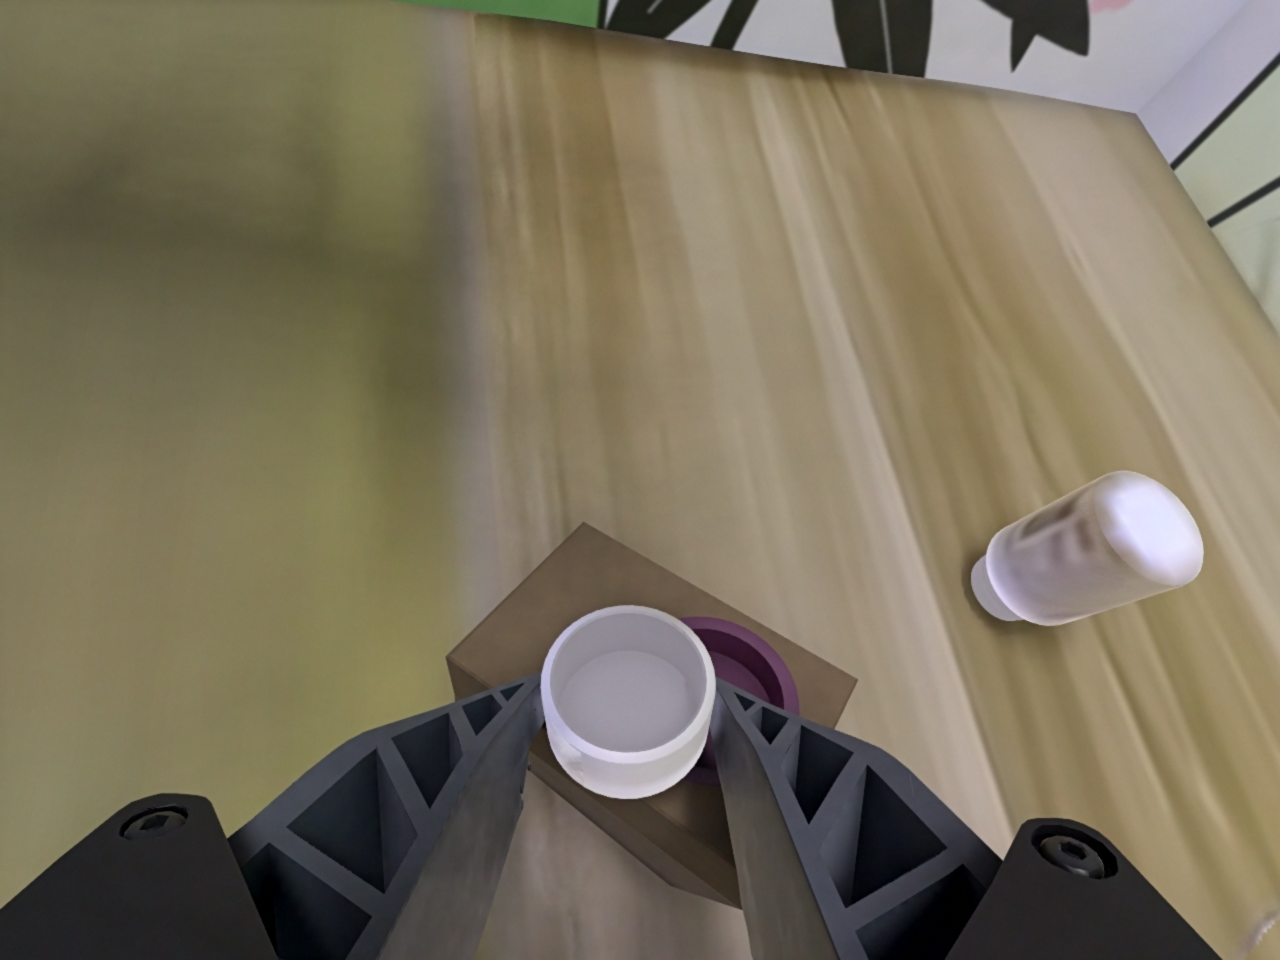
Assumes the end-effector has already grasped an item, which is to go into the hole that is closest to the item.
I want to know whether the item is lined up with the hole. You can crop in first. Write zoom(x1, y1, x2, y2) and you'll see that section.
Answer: zoom(340, 350, 950, 960)
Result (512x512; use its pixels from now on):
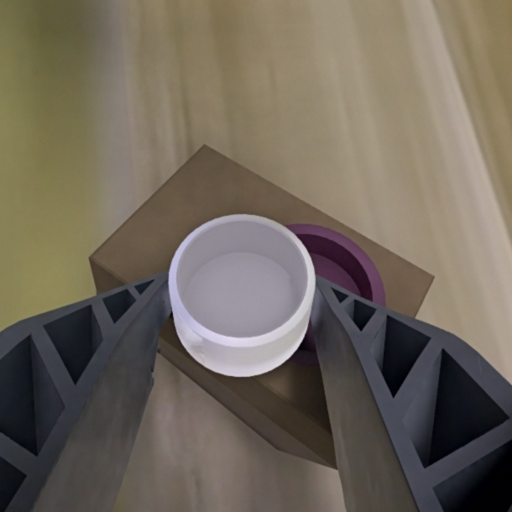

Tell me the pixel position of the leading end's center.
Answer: (241, 309)

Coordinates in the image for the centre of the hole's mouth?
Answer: (309, 288)

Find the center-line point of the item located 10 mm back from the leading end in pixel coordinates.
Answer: (242, 284)

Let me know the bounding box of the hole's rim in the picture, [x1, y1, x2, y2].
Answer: [247, 233, 372, 351]

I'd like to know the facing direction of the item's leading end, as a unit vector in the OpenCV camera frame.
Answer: [-0.02, 0.72, 0.70]

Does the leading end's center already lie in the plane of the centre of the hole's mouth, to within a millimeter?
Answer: No

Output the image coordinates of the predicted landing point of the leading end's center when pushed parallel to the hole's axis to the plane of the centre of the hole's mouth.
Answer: (238, 334)

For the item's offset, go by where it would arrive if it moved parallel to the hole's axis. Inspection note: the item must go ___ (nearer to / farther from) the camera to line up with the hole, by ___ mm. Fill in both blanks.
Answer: Farther from, 15.3 mm

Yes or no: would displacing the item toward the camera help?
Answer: No

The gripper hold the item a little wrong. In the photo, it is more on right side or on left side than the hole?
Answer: Left side

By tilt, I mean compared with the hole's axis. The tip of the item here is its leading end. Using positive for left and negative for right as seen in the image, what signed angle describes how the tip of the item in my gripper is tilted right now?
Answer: -3°

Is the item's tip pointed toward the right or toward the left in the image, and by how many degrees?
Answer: Toward the right, 3°
